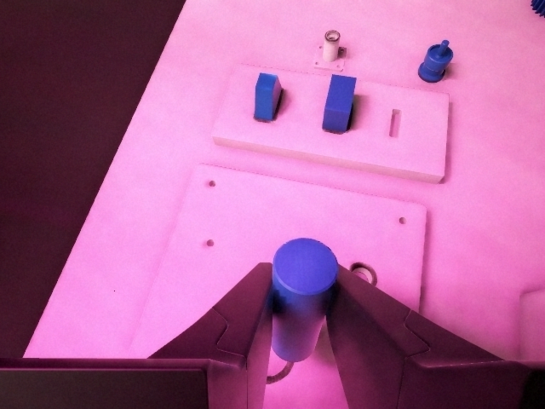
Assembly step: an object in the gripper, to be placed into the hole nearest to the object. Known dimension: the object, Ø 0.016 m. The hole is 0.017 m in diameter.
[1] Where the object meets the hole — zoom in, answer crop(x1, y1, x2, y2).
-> crop(180, 209, 380, 409)
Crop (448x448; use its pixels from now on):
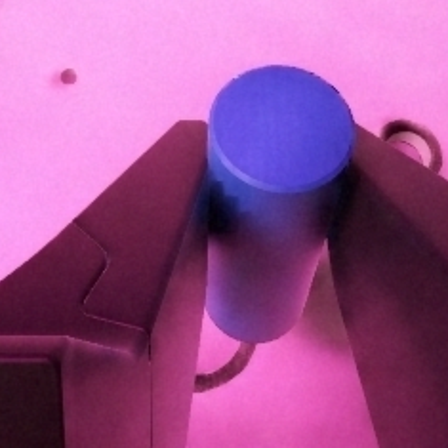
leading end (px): [253, 290]
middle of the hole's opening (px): [196, 322]
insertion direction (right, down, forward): [0.06, 0.38, 0.92]
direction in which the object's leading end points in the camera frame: [-0.02, 0.65, 0.76]
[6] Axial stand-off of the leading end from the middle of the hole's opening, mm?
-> Can't tell exactly when looking along the axis: about 15 to 32 mm. A look from the side would help.
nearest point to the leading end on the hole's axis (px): [186, 321]
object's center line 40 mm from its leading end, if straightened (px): [252, 276]
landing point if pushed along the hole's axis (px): [253, 295]
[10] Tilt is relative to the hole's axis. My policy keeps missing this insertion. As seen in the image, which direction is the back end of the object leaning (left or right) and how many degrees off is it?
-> Right, 4 degrees
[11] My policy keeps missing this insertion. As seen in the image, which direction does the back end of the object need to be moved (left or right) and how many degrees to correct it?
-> Left, 4 degrees
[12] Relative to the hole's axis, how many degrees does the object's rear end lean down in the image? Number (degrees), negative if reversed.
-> -18
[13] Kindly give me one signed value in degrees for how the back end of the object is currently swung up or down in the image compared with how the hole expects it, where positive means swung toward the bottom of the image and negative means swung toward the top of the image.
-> -18°
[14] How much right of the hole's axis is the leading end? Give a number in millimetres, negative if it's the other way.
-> 10.3
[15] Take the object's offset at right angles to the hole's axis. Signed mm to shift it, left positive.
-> 10.3 mm
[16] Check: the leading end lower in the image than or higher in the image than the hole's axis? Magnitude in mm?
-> higher, 4.4 mm
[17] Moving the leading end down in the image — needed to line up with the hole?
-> yes
